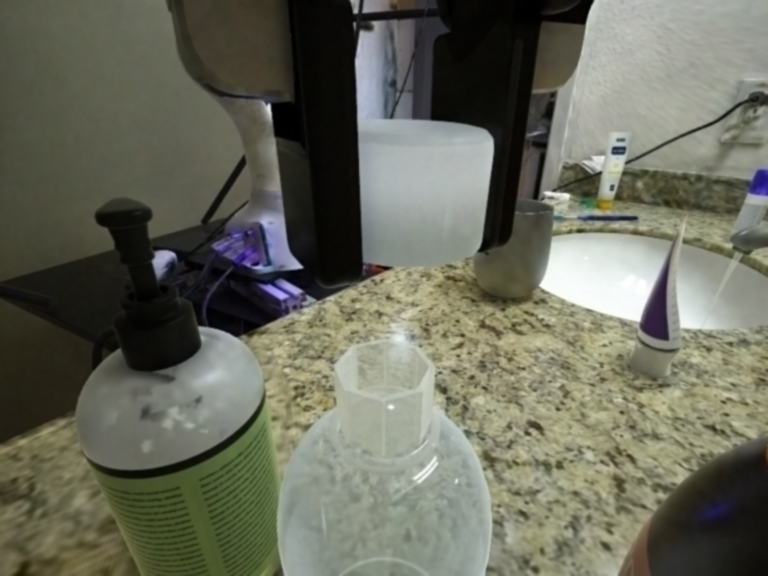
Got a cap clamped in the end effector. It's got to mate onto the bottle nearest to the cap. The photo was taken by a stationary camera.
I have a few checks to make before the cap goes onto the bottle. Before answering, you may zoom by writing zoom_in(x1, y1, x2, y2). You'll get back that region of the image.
zoom_in(180, 50, 630, 500)
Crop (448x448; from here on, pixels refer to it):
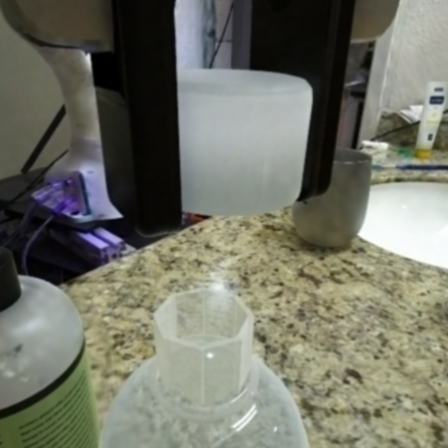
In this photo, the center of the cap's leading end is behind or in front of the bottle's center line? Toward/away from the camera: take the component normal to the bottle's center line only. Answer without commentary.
In front
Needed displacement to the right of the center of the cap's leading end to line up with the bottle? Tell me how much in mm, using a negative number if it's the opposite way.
-3.5
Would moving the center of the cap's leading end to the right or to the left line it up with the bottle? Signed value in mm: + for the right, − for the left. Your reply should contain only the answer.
-3.5
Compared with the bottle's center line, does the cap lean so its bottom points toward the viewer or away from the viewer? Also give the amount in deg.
Away, 3°
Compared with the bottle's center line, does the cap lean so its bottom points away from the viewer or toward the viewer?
Away
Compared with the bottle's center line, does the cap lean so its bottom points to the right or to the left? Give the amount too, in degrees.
Left, 1°
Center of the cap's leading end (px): [222, 184]
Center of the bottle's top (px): [203, 314]
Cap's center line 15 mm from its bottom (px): [226, 102]
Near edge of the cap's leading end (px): [223, 217]
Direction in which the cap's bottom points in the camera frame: [-0.02, 0.88, 0.48]
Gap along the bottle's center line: 32.7 mm
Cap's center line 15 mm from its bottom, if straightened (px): [224, 101]
